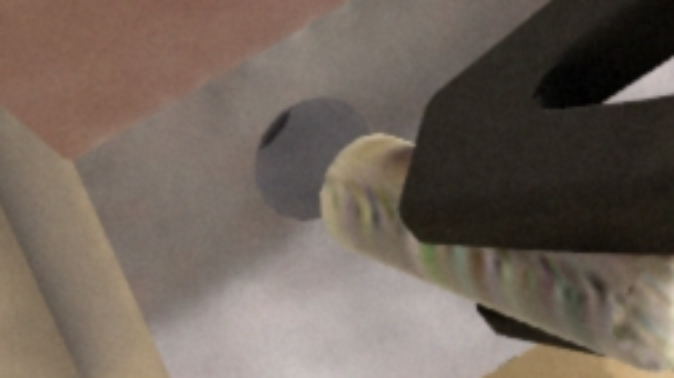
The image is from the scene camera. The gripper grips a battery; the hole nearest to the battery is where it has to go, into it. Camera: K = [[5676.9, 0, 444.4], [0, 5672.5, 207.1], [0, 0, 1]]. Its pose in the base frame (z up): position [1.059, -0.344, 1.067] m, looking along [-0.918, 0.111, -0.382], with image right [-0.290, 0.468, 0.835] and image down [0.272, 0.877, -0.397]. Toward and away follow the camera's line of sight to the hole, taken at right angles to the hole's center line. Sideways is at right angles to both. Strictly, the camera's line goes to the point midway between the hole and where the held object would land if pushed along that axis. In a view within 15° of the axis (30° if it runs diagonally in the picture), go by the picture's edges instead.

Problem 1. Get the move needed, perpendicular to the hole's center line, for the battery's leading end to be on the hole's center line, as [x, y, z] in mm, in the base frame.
[-1.7, 3.0, 0.1]
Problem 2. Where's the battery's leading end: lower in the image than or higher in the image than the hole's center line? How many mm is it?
Higher, 0.4 mm
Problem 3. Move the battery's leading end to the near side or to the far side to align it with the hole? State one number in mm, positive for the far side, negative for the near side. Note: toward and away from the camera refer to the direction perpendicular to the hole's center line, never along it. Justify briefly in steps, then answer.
Leading end at (361, 189), hole at (314, 159)
Gap along the axis ≈ 14.5 mm
Pushed straight in, it lands at (290, 134)
Its miss has a component of 33.6 px to the near side
Scale that way ≈ 9.74 px/mm
Offset = 33.6 / 9.74 = 3.4 mm
So: 3.4
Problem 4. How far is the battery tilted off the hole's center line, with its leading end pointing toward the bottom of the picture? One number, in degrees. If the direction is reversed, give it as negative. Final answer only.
9
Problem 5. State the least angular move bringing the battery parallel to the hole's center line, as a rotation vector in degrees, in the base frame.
[-4, 9, -1]
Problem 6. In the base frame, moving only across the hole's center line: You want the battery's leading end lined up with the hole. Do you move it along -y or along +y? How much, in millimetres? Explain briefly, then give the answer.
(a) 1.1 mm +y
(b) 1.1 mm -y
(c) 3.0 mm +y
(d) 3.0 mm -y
Move toward the bottom of the picture ≈ 0.4 mm, along [0.40, 0.41, -0.82]
Move to the far side ≈ 3.5 mm, along [-0.56, 0.82, 0.14]
y: 0.4 × 0.41 + 3.5 × 0.82 = 3.0 mm
So: c
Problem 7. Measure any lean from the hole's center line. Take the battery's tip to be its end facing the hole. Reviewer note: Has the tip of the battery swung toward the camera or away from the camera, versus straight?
The tip has swung 3° toward the camera.
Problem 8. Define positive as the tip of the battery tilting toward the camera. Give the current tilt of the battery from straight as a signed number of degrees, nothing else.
3
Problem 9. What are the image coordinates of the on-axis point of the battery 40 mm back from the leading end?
(639, 299)
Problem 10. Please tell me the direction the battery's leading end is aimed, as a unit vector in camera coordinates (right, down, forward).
[-0.56, -0.22, 0.80]
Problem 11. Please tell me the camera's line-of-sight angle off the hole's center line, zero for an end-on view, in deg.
32°
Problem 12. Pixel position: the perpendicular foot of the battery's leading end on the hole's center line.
(385, 214)
